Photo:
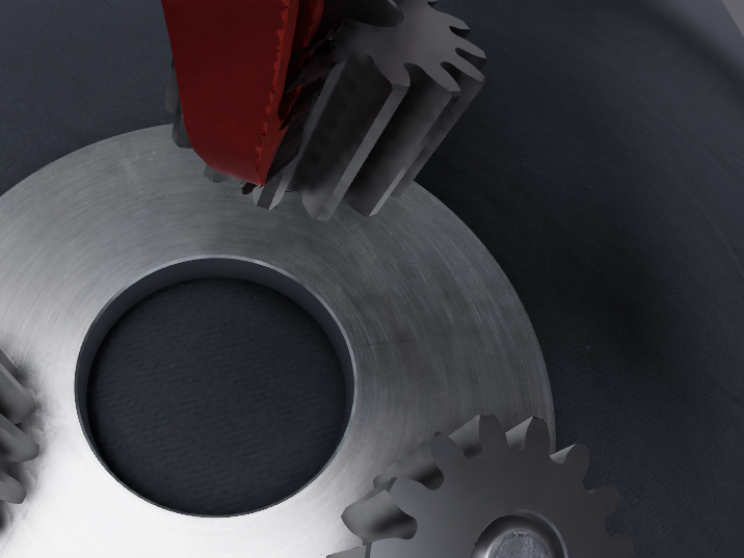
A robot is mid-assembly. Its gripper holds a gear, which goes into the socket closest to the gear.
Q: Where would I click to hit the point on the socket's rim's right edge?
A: (355, 385)

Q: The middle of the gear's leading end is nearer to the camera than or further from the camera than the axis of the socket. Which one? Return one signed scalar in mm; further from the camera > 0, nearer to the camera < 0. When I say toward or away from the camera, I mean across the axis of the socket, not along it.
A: 33.5

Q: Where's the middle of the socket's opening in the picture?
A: (215, 372)

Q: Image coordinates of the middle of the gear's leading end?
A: (293, 124)

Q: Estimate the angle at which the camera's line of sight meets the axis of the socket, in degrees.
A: 23

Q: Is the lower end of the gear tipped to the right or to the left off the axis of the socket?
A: Left

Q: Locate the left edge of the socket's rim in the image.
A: (78, 361)

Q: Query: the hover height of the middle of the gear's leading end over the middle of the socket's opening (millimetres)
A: 28.9

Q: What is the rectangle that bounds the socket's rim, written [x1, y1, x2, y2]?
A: [77, 256, 355, 514]

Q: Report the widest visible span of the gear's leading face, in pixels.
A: 254

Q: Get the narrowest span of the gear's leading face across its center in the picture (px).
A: 153

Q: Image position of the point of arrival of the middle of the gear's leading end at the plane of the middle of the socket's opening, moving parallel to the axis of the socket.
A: (277, 229)
